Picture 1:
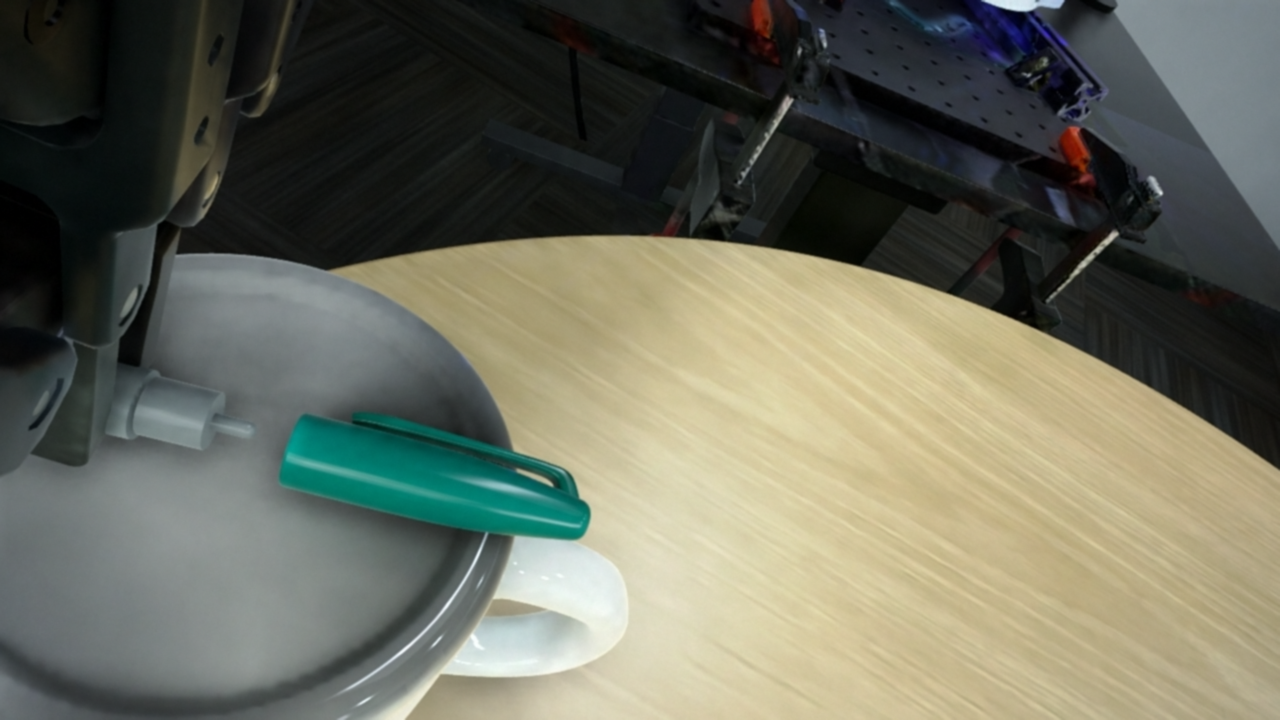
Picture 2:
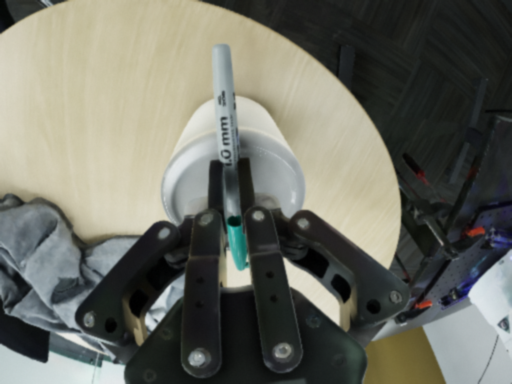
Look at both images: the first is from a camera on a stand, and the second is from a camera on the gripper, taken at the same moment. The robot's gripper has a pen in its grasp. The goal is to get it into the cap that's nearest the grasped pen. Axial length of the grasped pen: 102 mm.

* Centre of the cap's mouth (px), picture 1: [292, 448]
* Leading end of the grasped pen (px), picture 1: [256, 431]
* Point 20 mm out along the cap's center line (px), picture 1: [161, 416]
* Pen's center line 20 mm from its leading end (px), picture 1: [122, 398]
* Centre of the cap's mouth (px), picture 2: [235, 220]
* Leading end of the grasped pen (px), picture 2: [235, 215]
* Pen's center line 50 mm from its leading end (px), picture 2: [228, 144]
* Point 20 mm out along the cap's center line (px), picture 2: [232, 196]
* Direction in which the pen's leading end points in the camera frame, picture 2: [0.03, 0.81, 0.58]
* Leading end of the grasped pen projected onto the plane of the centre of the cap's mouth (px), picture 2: [236, 222]
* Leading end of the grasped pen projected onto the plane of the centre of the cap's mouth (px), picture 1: [293, 441]

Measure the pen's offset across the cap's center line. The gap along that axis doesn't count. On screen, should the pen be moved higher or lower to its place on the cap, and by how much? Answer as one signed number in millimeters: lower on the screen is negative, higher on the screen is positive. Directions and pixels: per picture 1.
-1.2 mm

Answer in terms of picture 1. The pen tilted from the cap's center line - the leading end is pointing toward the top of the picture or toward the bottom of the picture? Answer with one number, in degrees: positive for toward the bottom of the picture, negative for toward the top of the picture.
0.0

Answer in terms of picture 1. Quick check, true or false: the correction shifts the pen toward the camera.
False

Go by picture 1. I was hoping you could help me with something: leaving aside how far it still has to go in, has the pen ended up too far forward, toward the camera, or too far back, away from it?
forward

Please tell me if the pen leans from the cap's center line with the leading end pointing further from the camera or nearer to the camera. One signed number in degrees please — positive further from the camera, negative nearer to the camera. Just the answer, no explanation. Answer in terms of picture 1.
-0.2
